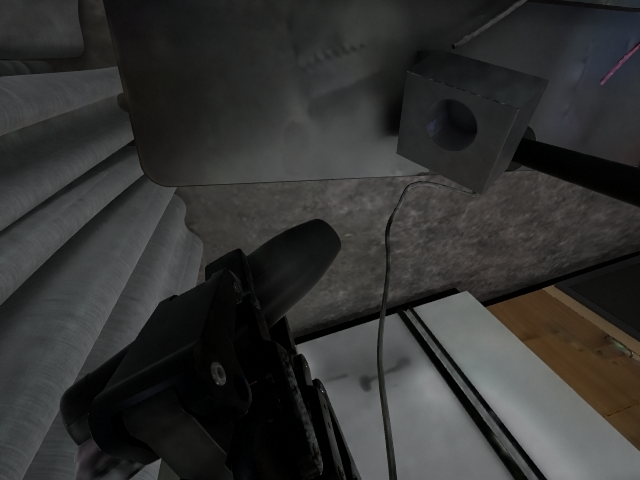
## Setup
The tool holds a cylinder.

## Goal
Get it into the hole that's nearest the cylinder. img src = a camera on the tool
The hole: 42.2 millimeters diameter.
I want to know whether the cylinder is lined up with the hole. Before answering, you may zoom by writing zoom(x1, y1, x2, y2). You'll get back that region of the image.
zoom(220, 10, 510, 300)
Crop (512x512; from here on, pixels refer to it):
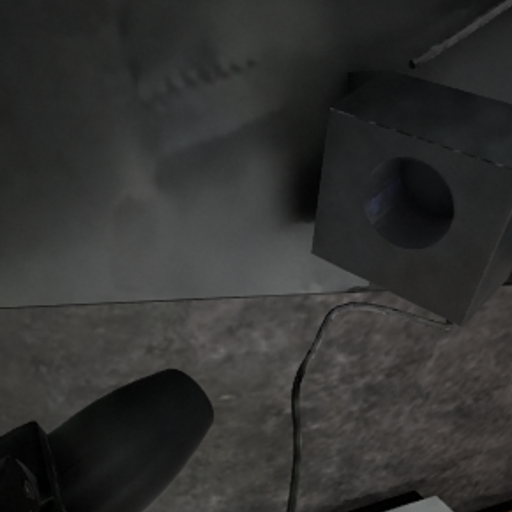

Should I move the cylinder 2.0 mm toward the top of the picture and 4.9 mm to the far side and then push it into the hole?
Not yet. That move goes the wrong way. Shift the cylinder 2.0 mm toward the top of the picture and 4.9 mm to the near side. Then slide it straight in.

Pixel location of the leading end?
[190, 395]

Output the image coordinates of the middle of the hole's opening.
[406, 205]

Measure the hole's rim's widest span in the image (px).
97 px

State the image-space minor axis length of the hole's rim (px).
85 px

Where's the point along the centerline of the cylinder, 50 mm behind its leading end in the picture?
[80, 486]

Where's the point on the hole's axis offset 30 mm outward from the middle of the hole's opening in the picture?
[366, 239]

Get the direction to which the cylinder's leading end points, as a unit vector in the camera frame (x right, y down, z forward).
[0.71, -0.59, 0.39]

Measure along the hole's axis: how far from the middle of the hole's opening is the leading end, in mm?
134.8 mm

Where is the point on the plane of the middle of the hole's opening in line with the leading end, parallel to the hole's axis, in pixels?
[401, 215]

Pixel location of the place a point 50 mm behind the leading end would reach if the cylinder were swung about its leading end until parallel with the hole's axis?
[82, 488]
